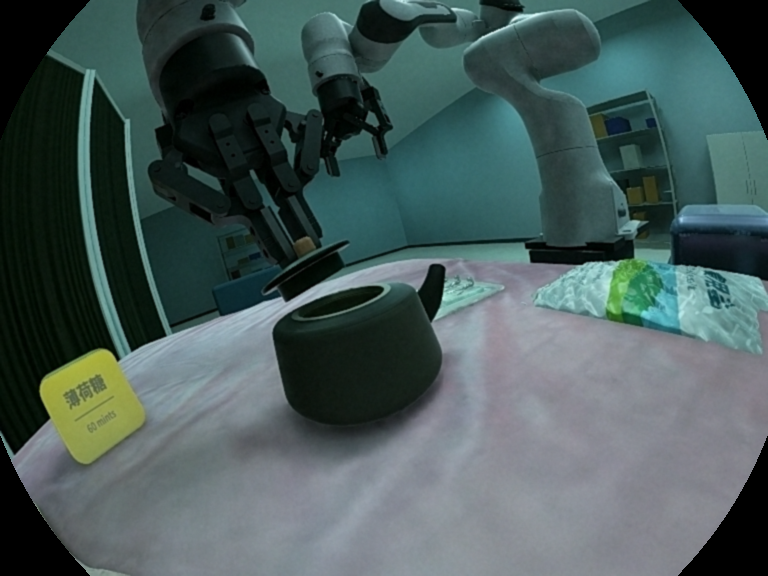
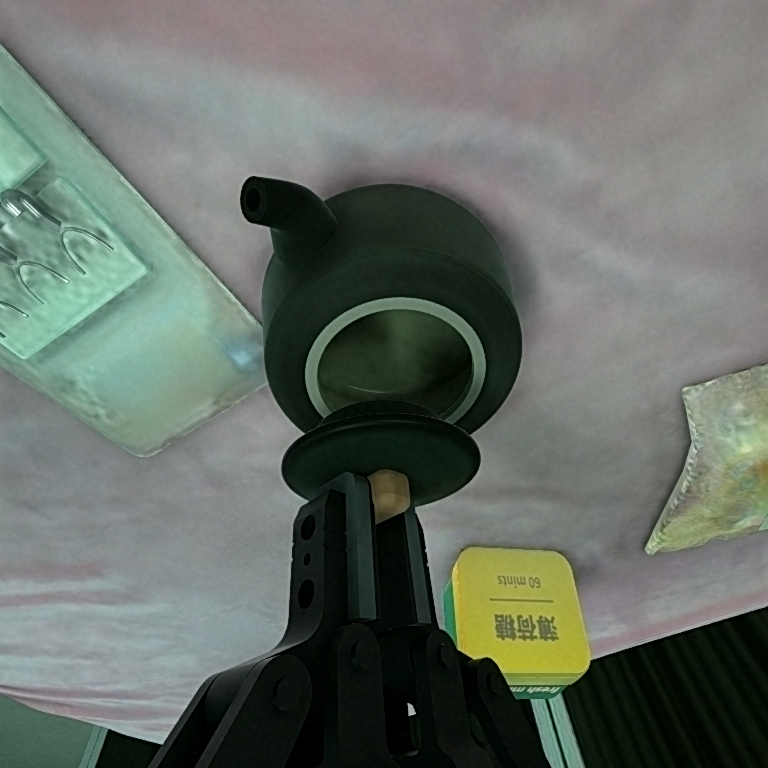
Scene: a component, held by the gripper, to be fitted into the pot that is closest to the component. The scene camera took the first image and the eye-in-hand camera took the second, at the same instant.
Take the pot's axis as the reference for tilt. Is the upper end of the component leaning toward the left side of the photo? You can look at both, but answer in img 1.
Yes

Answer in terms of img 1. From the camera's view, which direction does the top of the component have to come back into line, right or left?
Right

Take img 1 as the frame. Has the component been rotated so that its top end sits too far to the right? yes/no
no

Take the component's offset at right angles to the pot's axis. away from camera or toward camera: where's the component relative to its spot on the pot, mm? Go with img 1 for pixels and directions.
away from camera, 11.3 mm

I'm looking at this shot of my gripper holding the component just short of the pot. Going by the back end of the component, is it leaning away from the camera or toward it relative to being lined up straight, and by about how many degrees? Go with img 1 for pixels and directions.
Away from the camera, 6°

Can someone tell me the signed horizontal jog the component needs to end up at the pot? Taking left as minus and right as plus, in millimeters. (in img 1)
+10.9 mm

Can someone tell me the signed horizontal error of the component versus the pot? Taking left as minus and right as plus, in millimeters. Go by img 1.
-10.9 mm

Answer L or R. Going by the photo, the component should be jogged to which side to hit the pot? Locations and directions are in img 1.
R
